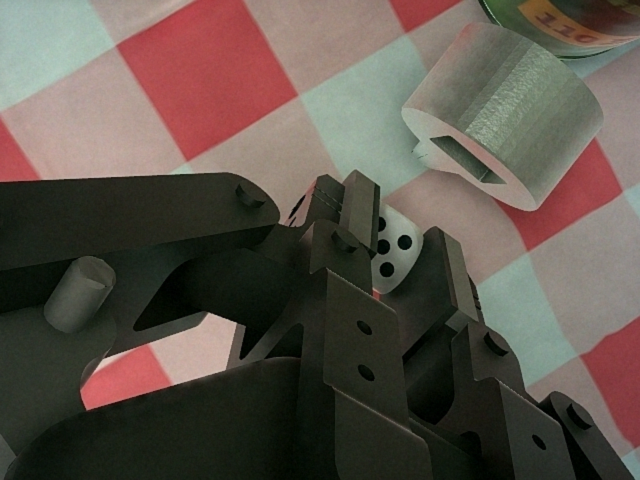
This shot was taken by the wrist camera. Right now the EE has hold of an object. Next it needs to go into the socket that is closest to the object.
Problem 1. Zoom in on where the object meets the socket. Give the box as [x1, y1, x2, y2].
[310, 40, 600, 330]
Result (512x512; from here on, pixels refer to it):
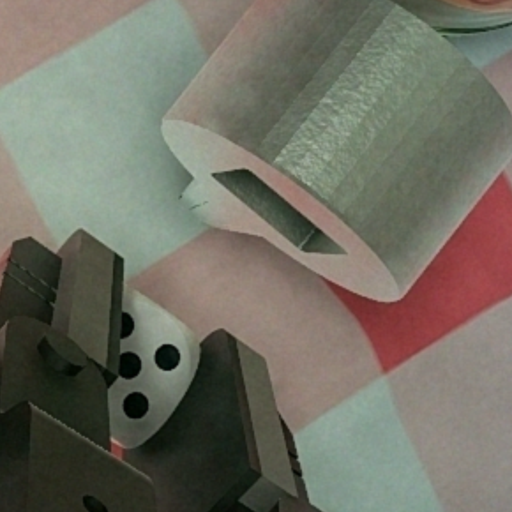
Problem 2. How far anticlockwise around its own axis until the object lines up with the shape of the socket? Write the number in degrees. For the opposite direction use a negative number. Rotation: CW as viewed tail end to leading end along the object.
+1
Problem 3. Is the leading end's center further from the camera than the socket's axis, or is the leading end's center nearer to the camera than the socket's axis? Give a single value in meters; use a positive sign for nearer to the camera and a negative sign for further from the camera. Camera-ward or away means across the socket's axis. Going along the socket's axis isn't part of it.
+0.0135
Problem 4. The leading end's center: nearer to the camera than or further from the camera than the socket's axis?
nearer
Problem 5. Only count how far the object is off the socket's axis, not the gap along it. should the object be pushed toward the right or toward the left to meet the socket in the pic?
toward the right
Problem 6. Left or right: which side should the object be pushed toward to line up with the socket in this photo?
right
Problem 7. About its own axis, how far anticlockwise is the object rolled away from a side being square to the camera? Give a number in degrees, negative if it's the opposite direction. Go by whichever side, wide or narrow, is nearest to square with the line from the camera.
-14
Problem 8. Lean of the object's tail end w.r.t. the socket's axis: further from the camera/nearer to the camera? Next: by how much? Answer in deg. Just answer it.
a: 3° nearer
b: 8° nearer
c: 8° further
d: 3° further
a
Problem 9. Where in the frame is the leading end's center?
[146, 307]
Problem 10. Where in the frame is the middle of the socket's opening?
[276, 212]
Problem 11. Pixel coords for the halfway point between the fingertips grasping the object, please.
[123, 367]
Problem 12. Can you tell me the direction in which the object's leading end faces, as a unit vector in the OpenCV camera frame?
[0.55, -0.83, 0.06]
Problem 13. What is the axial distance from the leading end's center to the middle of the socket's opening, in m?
0.0236
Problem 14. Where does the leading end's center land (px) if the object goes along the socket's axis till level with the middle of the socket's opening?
[254, 169]
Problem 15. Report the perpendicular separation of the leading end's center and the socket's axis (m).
0.0148
